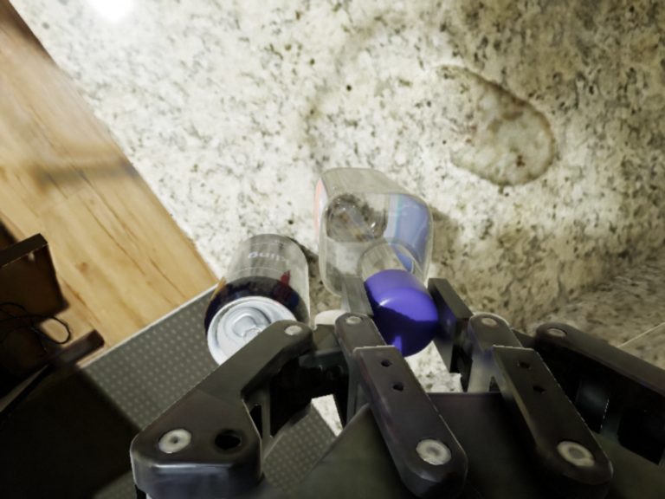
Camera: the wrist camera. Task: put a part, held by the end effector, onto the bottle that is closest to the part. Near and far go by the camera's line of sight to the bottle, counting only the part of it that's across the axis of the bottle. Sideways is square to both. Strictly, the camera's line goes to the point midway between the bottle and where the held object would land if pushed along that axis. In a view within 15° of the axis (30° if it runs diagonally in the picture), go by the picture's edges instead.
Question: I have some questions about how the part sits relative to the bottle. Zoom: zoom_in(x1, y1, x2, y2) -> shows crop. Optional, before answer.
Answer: zoom_in(310, 220, 440, 350)
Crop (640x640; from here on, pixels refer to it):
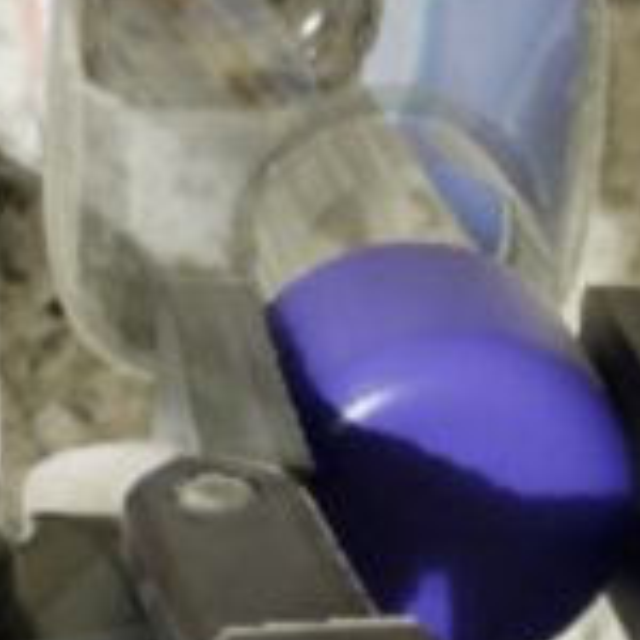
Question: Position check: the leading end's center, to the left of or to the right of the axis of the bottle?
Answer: left
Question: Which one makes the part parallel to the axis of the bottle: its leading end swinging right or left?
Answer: left
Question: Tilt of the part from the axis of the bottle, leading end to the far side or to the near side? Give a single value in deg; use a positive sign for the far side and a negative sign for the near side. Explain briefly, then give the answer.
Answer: Leading end at (400, 407)
20 mm back along its center line: (453, 534)
If it were straight, that would be at (455, 520)
The difference has a component of 11.9 px to the far side
At about 11.62 px/mm, that's 11.9 / 11.62 = 1.0 mm
Its tail end leans asin(1.0 / 20) = 3° that way, so its leading end points to the near side
Answer: -3
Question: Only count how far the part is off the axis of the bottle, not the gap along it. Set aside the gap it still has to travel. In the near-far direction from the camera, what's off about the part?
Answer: It's too far from the camera.
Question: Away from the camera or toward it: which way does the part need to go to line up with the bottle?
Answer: toward
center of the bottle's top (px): (419, 299)
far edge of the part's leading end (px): (474, 544)
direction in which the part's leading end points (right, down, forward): [-0.07, -0.36, 0.93]
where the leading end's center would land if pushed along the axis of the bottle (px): (374, 352)
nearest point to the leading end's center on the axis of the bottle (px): (448, 351)
